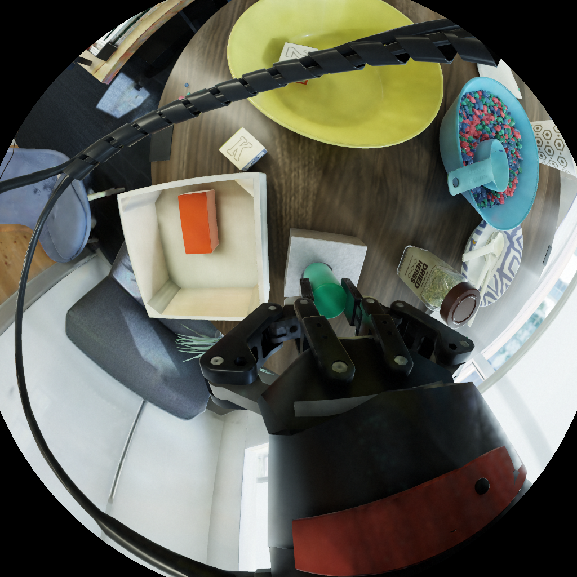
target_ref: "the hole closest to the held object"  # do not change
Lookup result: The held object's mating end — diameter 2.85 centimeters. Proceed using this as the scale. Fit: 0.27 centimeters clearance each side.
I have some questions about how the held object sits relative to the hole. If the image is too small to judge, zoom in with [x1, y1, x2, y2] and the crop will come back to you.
[270, 210, 390, 330]
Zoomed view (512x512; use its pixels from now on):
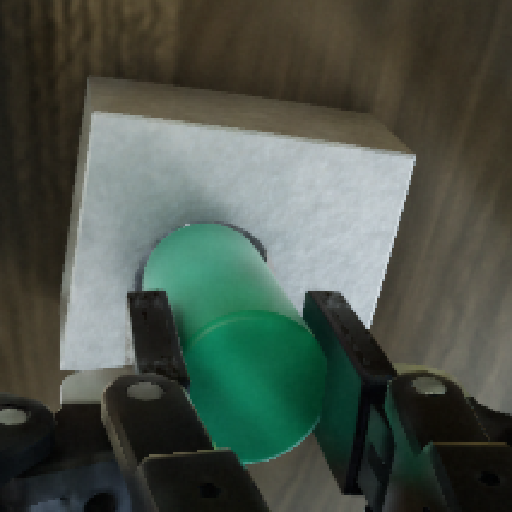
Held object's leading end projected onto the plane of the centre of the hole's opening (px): (202, 277)
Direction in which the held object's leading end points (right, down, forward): [0.01, -0.36, 0.93]
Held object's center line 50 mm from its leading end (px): (237, 367)
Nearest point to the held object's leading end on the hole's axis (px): (206, 292)

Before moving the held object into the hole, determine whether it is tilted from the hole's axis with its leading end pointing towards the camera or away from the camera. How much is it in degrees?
Away, 9 degrees

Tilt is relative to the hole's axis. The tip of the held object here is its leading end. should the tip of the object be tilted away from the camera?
no
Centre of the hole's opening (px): (205, 288)
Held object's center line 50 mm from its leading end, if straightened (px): (242, 403)
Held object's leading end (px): (204, 282)

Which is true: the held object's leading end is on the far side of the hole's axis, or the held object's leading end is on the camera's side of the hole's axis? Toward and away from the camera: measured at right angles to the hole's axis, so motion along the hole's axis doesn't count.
Camera's side
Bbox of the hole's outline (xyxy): [133, 221, 276, 350]
